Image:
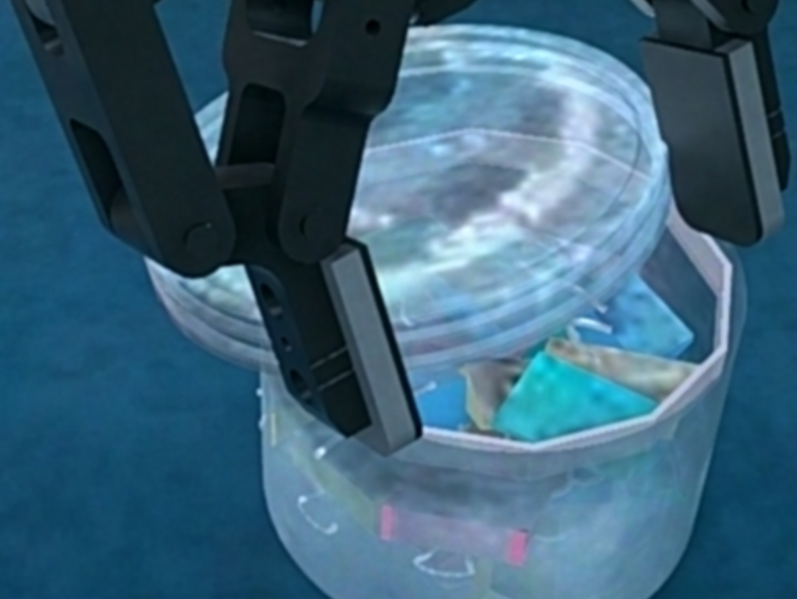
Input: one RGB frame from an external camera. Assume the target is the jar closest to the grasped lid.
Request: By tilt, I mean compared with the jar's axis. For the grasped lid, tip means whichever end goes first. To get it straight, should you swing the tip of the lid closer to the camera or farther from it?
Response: farther
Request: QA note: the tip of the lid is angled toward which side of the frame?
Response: Right
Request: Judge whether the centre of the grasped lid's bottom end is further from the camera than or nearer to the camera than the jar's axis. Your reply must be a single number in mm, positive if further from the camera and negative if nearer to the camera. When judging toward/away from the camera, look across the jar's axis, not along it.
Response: -2.4
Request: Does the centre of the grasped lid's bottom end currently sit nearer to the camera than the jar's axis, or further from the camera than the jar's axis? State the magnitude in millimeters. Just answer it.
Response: Nearer, 2.4 mm
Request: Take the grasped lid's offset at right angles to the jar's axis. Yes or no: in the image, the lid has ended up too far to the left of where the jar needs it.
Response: Yes
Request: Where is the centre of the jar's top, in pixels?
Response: (500, 273)
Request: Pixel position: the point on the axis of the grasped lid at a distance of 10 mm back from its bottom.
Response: (397, 168)
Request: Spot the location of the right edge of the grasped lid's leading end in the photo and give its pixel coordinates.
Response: (671, 184)
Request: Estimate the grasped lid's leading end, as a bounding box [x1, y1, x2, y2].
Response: [152, 73, 669, 383]
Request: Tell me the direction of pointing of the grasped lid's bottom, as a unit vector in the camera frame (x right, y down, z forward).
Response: [0.20, 0.78, 0.60]
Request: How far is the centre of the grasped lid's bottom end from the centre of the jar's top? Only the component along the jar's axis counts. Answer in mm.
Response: 16.4 mm
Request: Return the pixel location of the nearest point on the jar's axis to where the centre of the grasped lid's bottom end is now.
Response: (506, 211)
